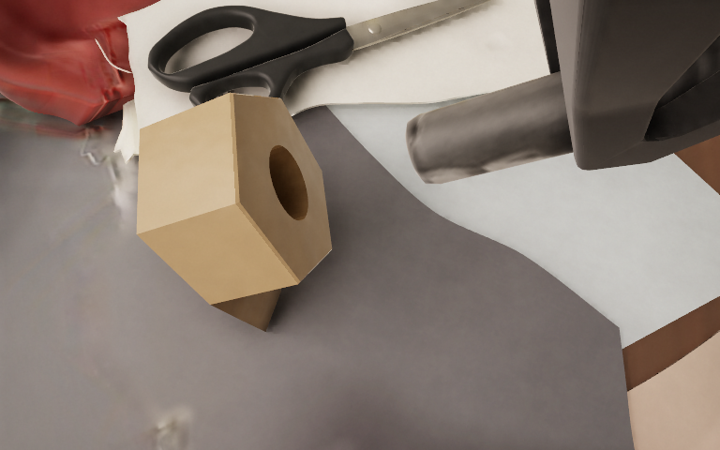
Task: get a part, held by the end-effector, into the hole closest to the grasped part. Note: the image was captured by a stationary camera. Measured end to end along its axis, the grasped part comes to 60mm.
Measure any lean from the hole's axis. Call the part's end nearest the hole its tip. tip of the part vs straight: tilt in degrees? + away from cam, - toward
+3.3°
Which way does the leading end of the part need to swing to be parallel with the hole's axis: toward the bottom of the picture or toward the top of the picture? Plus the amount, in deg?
1.6 degrees down
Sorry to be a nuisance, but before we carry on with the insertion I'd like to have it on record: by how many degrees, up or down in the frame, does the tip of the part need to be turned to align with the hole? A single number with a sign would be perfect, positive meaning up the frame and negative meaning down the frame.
-1.6°
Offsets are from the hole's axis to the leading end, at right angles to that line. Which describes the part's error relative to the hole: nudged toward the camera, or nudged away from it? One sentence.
It's nudged away from the camera.
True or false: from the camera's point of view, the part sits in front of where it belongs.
False
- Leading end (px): (411, 153)
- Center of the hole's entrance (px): (290, 183)
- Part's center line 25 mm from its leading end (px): (525, 121)
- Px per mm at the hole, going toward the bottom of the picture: 4.1
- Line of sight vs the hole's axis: 65.8 degrees
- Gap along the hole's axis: 30.3 mm
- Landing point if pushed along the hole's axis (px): (295, 188)
